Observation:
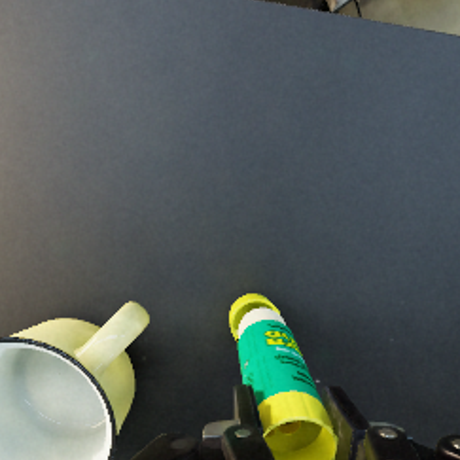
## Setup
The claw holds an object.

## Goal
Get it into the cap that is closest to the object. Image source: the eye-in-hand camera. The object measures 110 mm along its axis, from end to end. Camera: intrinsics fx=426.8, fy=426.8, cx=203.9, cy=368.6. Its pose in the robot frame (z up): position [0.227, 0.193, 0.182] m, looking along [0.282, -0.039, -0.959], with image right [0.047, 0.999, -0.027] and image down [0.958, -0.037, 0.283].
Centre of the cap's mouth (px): (256,324)
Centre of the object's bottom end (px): (260,327)
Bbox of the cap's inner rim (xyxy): [233, 301, 279, 347]
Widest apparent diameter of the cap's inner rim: 47 px
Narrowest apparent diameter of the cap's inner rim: 45 px
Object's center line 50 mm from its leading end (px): (272,369)
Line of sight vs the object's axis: 24.2 degrees

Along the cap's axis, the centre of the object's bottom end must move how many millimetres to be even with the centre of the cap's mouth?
Can't tell exactly when looking along the axis: about 0 to 20 mm. A look from the side would settle it.
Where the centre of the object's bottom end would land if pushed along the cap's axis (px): (259,324)

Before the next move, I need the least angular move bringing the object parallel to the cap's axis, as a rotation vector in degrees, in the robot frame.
[1, -12, 0]

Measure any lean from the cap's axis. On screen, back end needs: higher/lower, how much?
Higher, 12.2°

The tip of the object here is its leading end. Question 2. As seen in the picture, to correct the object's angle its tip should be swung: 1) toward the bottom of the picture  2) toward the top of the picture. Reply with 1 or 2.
1
